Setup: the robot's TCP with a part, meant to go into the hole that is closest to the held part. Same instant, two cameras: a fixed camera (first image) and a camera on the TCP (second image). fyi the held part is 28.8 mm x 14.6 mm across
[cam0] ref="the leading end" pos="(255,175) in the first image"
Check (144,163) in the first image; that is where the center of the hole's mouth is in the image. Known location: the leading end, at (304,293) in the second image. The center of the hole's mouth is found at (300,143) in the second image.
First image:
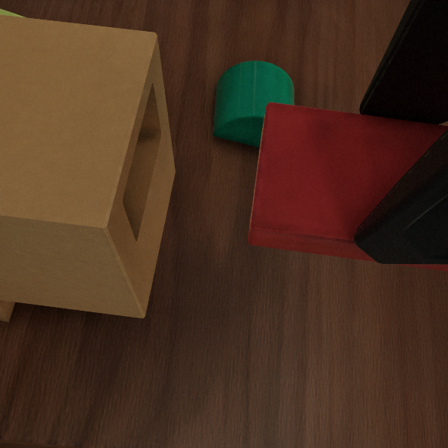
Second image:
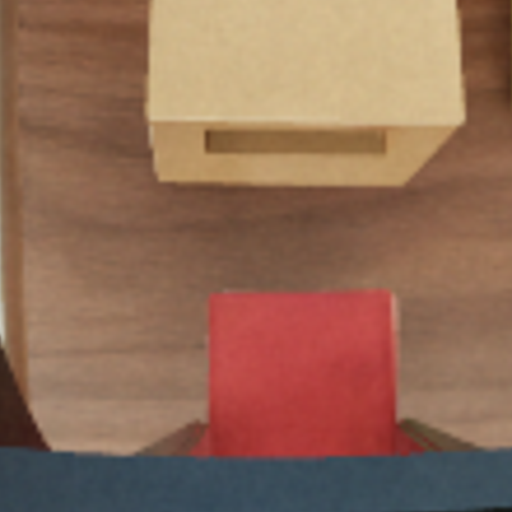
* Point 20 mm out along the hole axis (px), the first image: (233,173)
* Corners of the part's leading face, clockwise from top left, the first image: (266,98), (250,227), (245,246), (260,132)
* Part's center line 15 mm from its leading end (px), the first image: (322,184)
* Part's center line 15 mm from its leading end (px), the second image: (305,386)
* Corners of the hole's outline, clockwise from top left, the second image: (205,128), (405,130), (386,155), (204,153)
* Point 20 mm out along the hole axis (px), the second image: (301,262)
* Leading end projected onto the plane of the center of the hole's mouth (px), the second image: (303,143)
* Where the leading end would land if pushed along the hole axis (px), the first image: (145,162)
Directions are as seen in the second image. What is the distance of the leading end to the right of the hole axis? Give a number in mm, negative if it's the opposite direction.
0.4
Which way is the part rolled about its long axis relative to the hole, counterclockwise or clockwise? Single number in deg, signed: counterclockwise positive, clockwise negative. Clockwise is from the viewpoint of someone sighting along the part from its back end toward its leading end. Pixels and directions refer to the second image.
13.1
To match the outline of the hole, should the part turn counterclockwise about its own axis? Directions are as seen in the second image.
No
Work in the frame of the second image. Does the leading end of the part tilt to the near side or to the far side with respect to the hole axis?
Near side
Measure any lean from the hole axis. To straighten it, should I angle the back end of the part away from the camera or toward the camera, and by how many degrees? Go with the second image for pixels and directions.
Toward the camera, 1.8 degrees
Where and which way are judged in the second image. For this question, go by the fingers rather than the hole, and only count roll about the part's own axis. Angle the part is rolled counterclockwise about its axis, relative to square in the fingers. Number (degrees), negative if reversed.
8.8
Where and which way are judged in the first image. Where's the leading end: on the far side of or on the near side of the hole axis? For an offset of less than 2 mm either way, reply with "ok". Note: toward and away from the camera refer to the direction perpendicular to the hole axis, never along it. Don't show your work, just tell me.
ok
